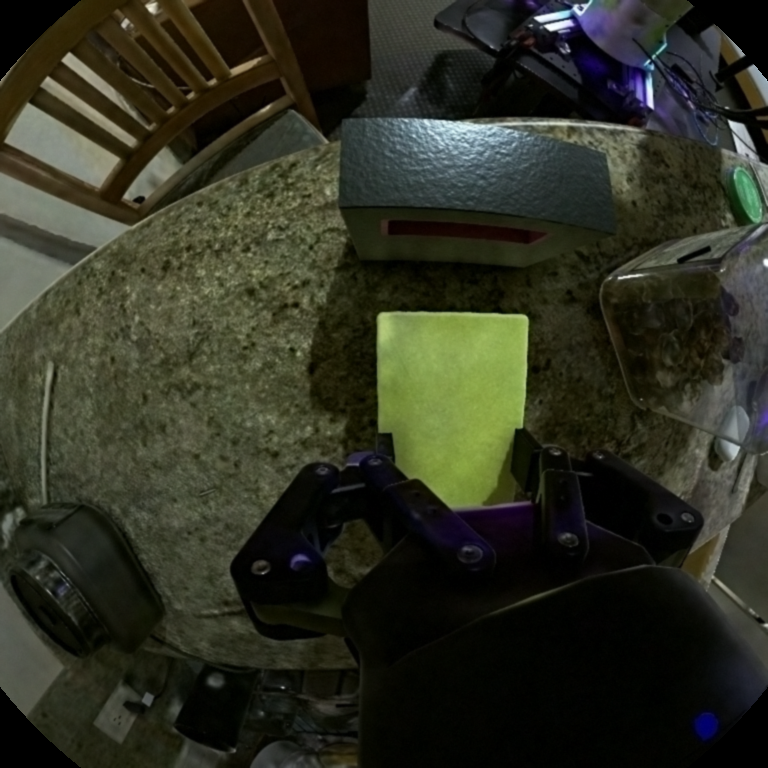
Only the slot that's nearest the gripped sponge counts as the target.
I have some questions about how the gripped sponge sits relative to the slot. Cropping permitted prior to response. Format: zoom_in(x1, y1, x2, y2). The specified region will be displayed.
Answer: zoom_in(310, 140, 710, 540)
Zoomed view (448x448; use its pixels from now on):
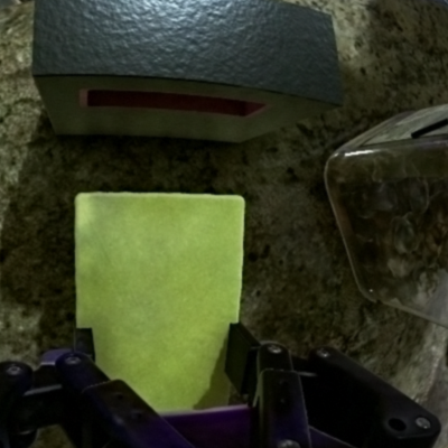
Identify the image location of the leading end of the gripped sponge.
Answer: (159, 192)
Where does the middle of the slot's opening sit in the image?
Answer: (176, 102)
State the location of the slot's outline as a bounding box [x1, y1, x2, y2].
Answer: [87, 89, 268, 116]
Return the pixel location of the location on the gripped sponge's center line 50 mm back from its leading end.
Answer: (156, 312)
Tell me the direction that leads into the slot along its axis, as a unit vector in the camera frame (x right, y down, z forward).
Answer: [0.00, -0.98, -0.18]
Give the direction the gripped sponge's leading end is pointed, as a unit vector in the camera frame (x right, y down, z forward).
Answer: [-0.01, -0.98, -0.18]
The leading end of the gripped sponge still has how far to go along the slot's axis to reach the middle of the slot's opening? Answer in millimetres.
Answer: 37 mm
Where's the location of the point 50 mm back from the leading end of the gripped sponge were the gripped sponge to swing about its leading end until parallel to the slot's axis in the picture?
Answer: (155, 312)
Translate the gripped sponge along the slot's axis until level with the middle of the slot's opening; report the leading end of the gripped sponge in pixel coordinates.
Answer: (158, 104)
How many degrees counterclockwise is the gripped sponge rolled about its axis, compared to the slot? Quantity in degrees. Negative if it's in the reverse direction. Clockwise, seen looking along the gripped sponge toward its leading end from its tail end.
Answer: 0
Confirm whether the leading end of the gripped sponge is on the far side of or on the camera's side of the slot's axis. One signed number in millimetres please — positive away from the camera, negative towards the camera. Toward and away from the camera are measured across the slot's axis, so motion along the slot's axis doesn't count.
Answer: 4
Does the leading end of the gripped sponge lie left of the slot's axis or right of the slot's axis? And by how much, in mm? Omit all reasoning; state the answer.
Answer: left, 7 mm
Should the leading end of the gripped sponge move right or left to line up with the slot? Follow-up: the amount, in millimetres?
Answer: right, 7 mm
